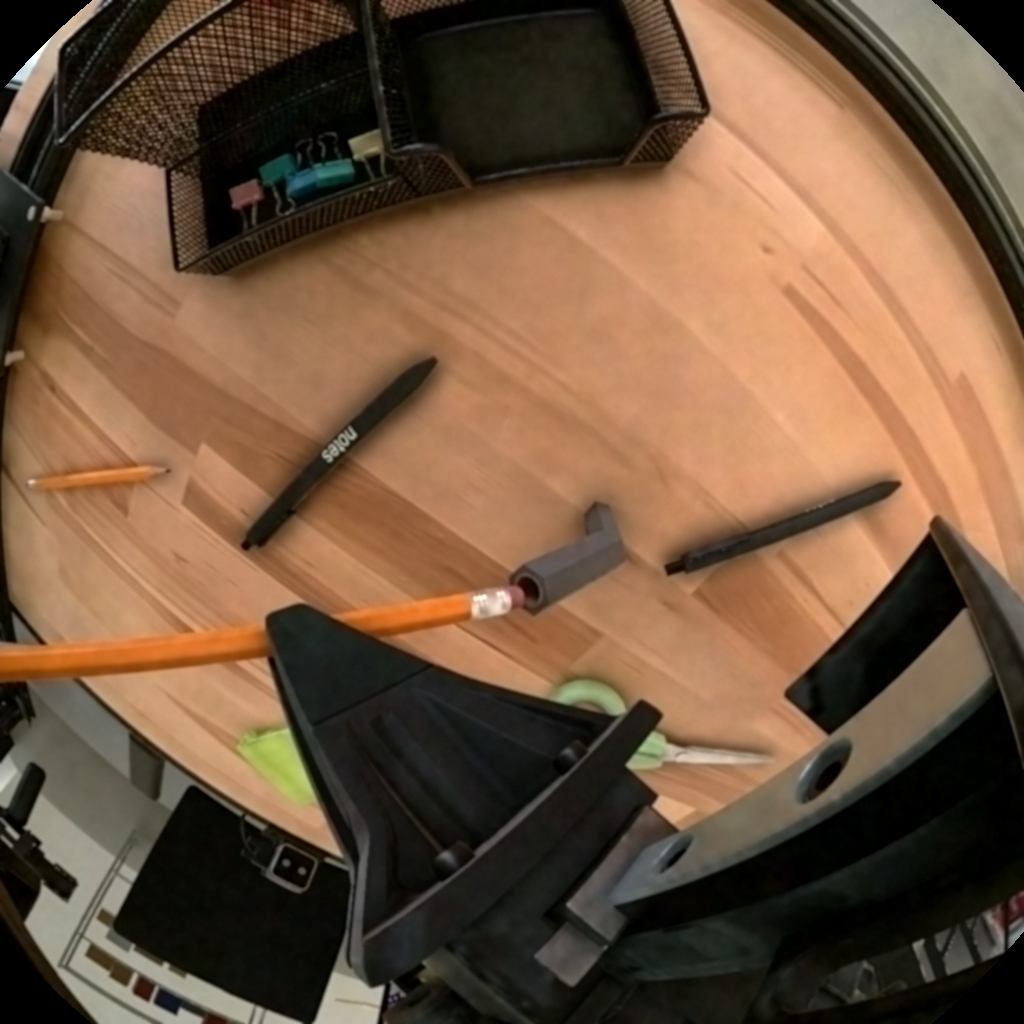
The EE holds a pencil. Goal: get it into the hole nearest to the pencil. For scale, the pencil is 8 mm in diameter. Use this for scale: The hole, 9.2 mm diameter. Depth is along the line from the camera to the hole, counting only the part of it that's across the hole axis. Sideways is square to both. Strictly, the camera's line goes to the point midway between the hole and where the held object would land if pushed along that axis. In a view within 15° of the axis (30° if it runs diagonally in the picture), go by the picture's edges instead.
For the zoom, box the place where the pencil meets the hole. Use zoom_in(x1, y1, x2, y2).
zoom_in(440, 560, 570, 690)
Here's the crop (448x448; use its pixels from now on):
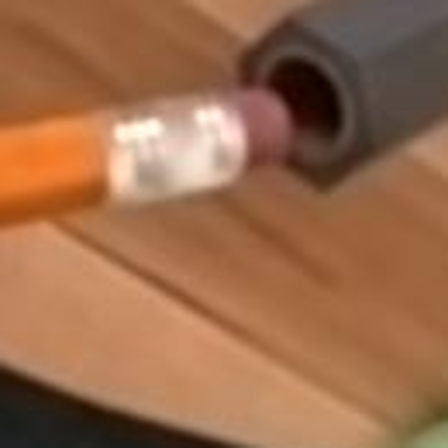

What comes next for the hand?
Tilt the pencil's rear end 12° down in the image and 8° toward the camera, pivoting on its leading end. Then push it straight in.
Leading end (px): (271, 126)
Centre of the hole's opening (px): (303, 105)
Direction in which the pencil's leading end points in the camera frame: [0.81, -0.06, 0.59]
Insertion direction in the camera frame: [0.66, -0.19, 0.73]
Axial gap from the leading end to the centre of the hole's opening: 4.7 mm
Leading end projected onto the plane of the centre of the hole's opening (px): (305, 109)
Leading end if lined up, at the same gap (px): (268, 122)
